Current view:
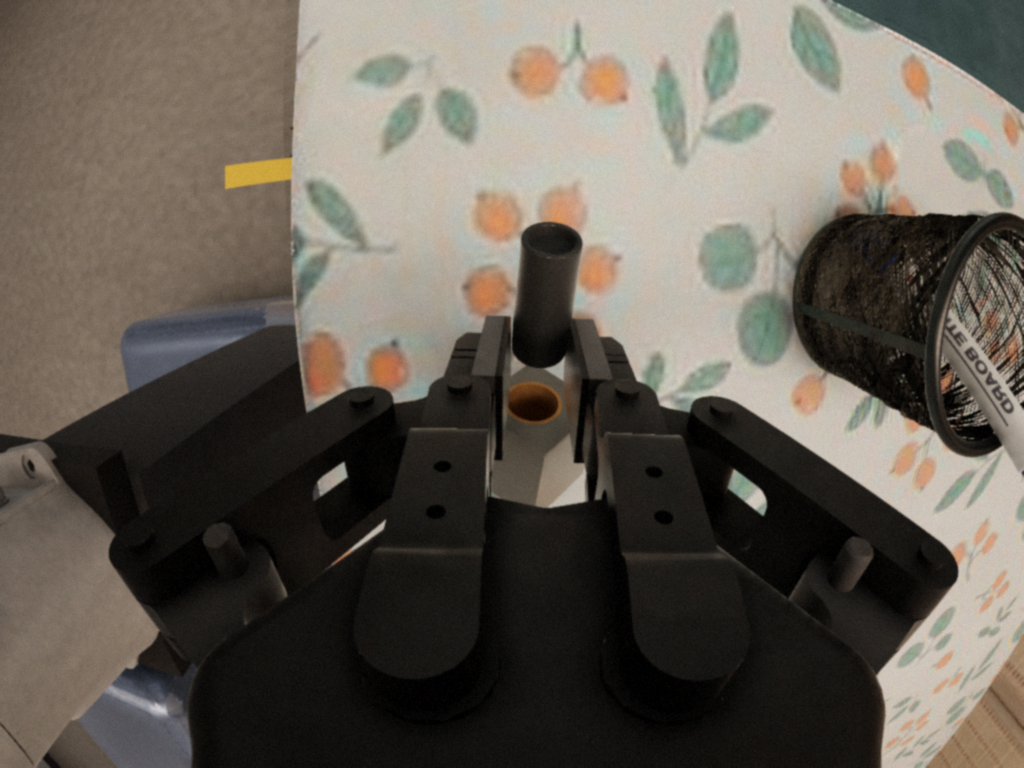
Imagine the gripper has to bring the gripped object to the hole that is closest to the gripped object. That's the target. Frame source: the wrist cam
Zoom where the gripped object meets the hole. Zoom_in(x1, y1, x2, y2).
zoom_in(330, 180, 680, 530)
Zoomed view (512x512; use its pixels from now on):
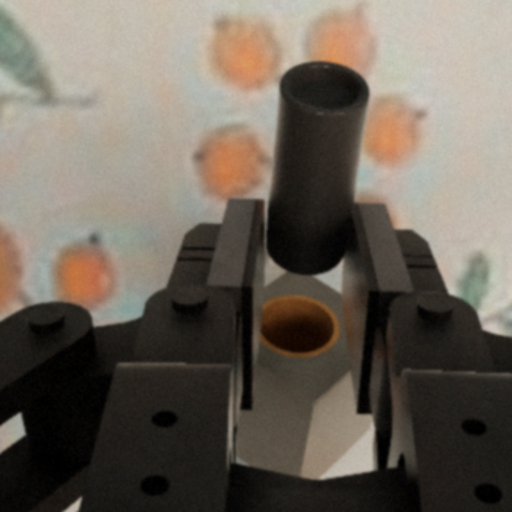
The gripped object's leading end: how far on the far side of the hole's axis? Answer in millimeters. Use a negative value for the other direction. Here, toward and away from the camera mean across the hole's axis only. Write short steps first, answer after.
Leading end at (305, 244), hole at (296, 324)
Gap along the axis ≈ 23.4 mm
Pushed straight in, it lands at (294, 331)
Its miss has a component of 6.6 px towards the camera
Scale that way ≈ 3.35 px/mm
Offset = 6.6 / 3.35 = 2.0 mm
Final answer: -2.0
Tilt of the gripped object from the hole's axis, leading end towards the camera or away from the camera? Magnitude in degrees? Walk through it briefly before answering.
If it were straight, the gripped object would be seen about 51° from end-on
It's seen about 42° from end-on
Its rear end leans 51 - 42 = 9° towards the camera, so its leading end points away from the camera
Final answer: away, 9 deg
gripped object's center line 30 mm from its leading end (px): (320, 121)
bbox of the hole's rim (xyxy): [258, 299, 333, 352]
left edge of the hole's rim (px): (259, 319)
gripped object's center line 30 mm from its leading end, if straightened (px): (324, 104)
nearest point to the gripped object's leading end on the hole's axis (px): (308, 238)
